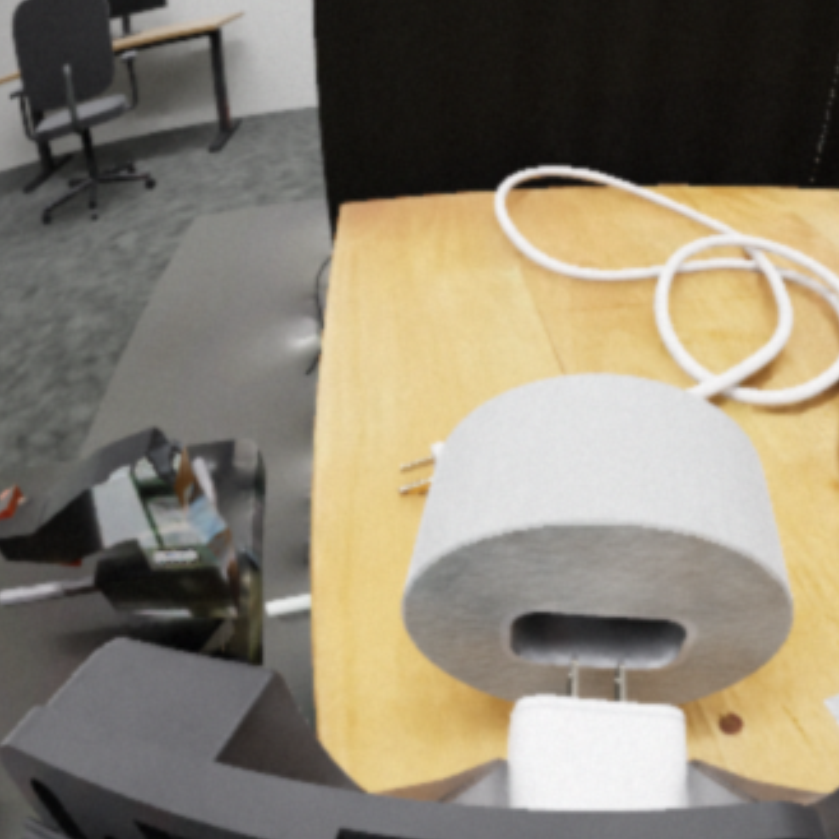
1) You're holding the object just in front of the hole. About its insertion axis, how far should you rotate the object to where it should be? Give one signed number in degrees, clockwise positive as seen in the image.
-8°
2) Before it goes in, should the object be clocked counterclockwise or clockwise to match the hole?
counterclockwise
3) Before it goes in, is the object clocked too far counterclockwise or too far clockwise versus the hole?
clockwise
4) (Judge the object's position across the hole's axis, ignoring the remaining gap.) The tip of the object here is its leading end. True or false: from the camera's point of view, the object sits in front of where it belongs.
False
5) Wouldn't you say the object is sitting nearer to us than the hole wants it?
No
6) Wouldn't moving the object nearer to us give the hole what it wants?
Yes
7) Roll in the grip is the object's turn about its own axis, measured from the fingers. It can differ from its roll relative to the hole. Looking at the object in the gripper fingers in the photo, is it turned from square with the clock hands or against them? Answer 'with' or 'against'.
with
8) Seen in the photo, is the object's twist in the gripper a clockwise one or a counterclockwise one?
It's a clockwise twist.
